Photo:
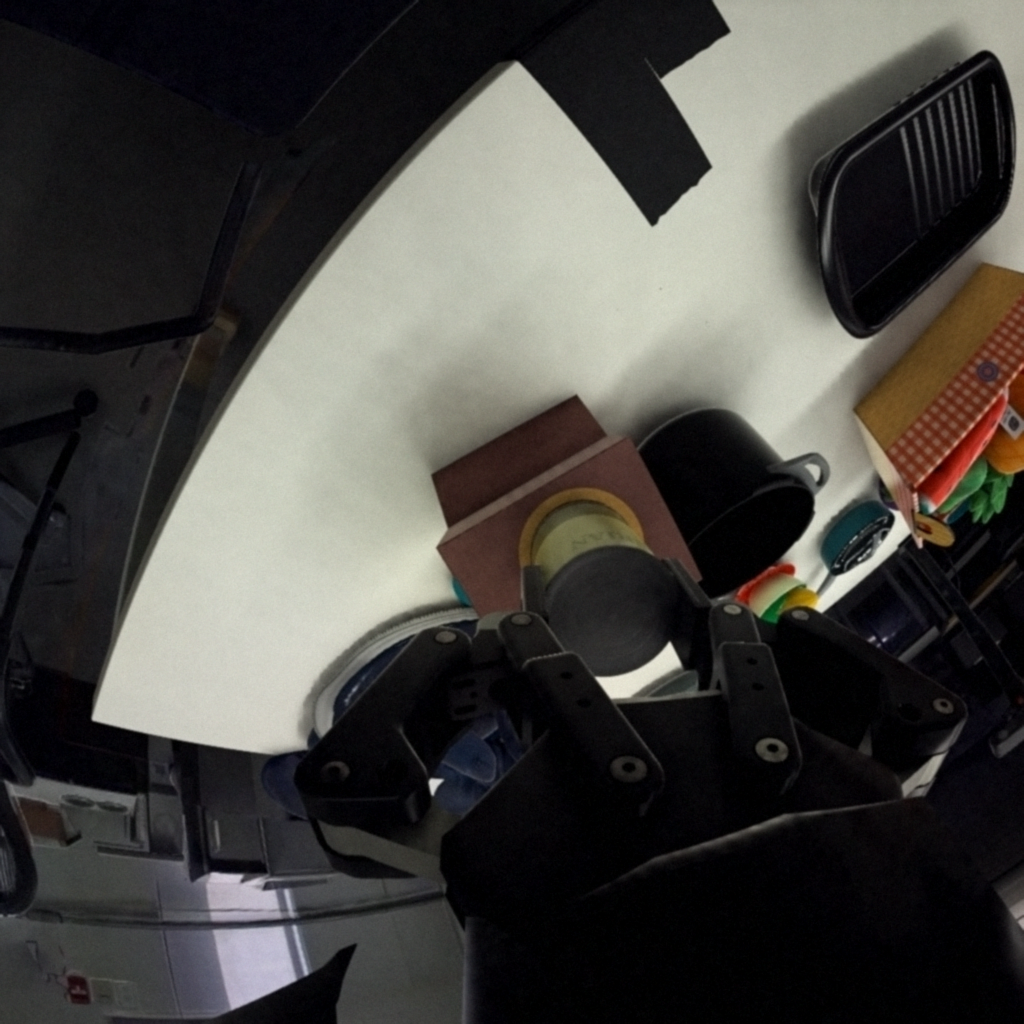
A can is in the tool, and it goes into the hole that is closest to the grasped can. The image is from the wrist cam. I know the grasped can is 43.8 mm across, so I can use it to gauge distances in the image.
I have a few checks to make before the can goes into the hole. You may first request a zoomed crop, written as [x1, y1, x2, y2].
[460, 440, 650, 630]
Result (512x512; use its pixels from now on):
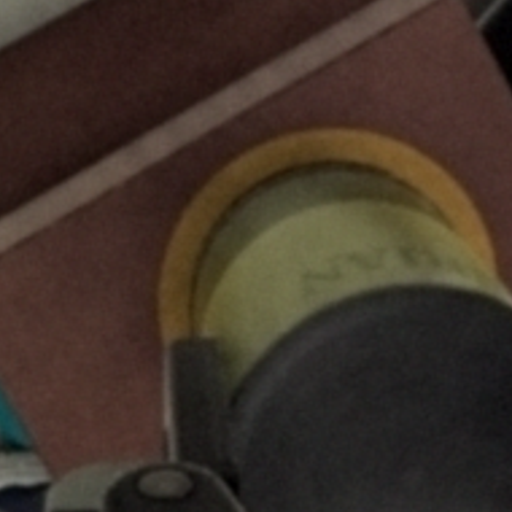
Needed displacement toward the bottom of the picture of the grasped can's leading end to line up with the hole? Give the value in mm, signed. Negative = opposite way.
1.4
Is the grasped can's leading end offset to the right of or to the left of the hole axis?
Left
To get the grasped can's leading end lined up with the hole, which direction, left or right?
Right
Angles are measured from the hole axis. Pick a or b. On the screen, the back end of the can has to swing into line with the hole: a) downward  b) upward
b
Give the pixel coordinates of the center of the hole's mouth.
(331, 300)
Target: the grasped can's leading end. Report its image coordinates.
(332, 305)
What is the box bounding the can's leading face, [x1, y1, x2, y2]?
[189, 164, 472, 436]
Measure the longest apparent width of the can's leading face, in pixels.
286 px
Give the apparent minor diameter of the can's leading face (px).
267 px
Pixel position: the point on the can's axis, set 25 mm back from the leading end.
(358, 362)
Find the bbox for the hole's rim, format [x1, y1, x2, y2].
[190, 160, 468, 435]
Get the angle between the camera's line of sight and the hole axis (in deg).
15°
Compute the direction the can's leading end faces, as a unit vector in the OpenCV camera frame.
[-0.01, -0.23, 0.97]
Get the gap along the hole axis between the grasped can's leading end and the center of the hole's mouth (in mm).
9.3 mm
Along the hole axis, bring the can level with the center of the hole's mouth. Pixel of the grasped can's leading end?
(324, 292)
